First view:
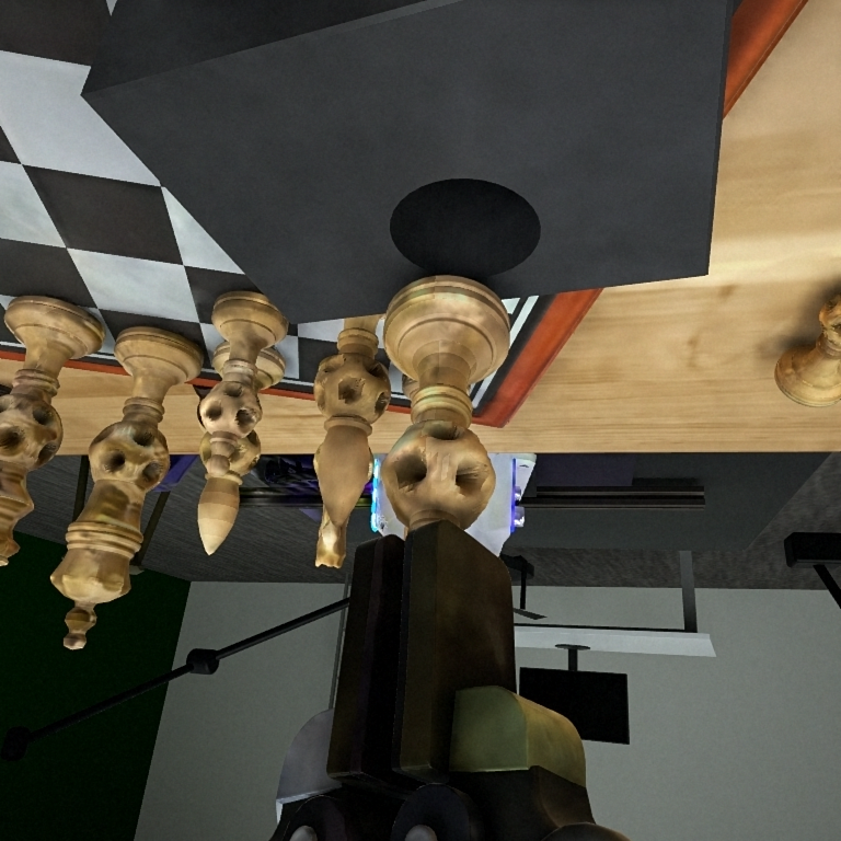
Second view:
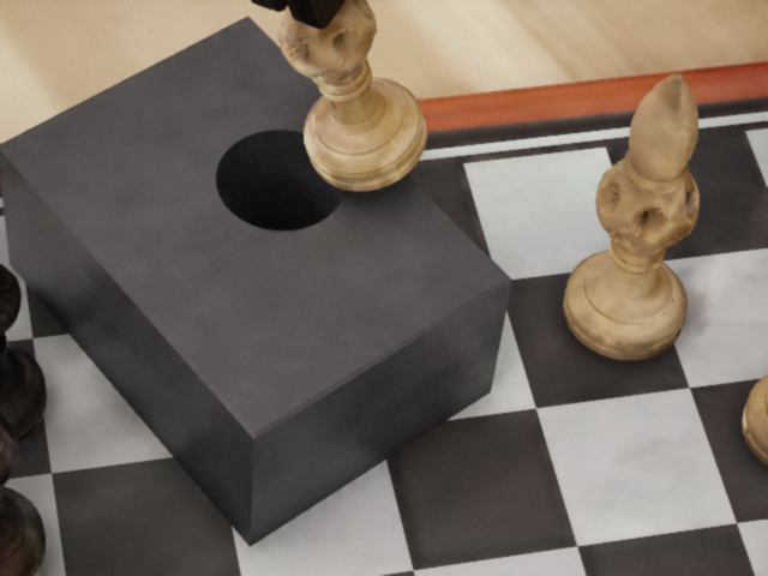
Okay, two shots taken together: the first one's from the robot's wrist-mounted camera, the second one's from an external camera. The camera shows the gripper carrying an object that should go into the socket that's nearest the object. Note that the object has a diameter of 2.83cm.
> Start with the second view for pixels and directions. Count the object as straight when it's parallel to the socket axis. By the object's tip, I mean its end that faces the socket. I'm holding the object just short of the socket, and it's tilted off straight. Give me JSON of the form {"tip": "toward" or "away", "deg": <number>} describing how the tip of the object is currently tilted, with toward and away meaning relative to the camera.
{"tip": "away", "deg": 6.7}

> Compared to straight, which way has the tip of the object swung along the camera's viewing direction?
Away from the camera

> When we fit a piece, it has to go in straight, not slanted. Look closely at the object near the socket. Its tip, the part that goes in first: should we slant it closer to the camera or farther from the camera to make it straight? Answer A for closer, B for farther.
A

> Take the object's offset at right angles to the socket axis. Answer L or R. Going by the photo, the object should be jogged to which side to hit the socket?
L

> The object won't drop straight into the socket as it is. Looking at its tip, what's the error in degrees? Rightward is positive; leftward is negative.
+15.2°

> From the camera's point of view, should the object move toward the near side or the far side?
Toward the near side.

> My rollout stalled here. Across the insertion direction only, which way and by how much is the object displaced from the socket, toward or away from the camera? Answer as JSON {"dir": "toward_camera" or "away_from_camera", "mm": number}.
{"dir": "away_from_camera", "mm": 5.8}
